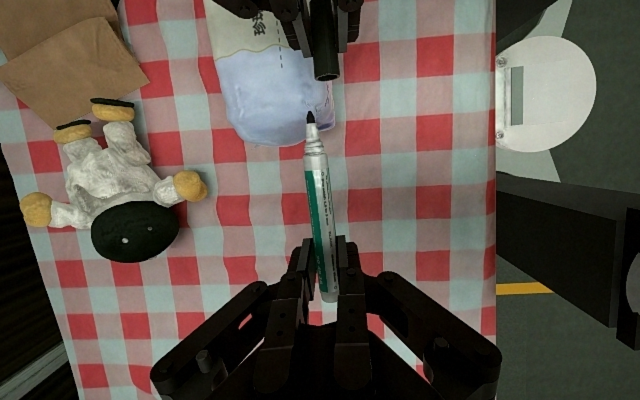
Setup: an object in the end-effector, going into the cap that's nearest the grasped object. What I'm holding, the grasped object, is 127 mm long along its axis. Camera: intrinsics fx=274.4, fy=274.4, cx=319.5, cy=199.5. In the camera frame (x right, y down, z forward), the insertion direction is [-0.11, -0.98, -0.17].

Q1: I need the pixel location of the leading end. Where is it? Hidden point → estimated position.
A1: [309, 110]
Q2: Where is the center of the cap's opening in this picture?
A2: [327, 77]
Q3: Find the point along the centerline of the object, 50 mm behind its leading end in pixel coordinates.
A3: [319, 191]
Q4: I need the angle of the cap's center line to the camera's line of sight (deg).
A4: 76°
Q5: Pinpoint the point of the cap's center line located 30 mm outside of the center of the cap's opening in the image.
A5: [332, 126]
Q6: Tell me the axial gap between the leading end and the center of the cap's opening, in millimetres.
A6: 20 mm
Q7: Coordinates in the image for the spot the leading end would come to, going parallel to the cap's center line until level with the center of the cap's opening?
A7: [305, 76]
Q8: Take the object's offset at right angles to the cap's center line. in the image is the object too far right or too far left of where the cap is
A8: too far left
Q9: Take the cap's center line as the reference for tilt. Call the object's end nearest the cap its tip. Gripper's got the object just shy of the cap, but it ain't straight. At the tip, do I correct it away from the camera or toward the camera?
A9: Away
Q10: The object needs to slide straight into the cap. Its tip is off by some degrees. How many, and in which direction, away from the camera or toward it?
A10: 2 degrees, toward the camera.
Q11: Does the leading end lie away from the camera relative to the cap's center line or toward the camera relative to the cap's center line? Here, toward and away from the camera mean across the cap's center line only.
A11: Toward
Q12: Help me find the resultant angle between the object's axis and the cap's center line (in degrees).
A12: 2°
